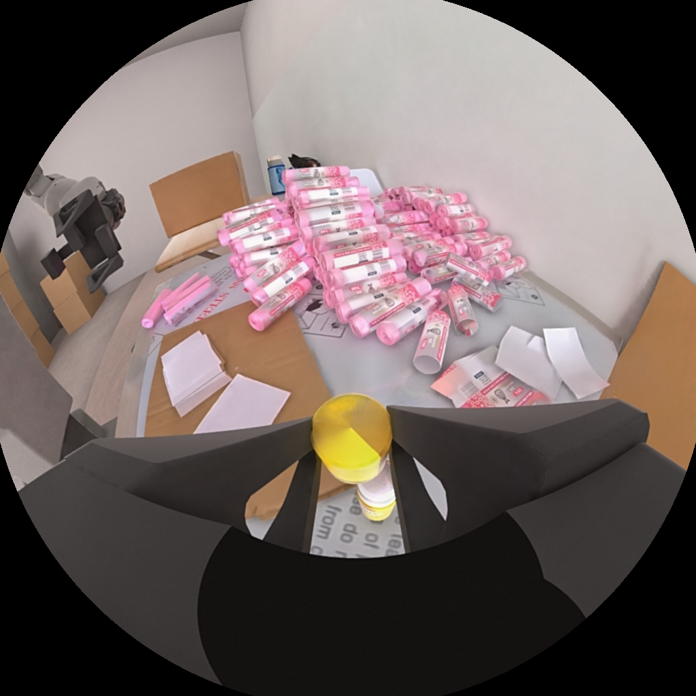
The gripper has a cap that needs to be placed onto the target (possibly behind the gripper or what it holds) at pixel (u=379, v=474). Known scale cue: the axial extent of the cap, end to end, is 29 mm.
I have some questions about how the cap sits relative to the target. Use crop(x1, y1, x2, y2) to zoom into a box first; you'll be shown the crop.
crop(280, 390, 410, 520)
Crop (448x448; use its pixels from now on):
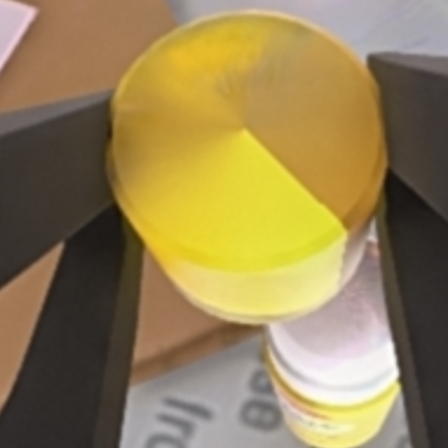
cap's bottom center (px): (259, 219)
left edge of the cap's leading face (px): (151, 226)
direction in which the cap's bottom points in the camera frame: [0.07, 0.65, 0.76]
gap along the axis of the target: 15 mm
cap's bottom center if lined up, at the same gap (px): (343, 256)
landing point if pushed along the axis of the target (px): (267, 258)

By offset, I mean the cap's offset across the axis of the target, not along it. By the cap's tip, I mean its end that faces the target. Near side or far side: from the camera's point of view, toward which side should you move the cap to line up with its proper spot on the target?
Near side

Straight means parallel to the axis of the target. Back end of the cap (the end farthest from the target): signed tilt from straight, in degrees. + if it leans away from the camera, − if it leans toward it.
-5.1°
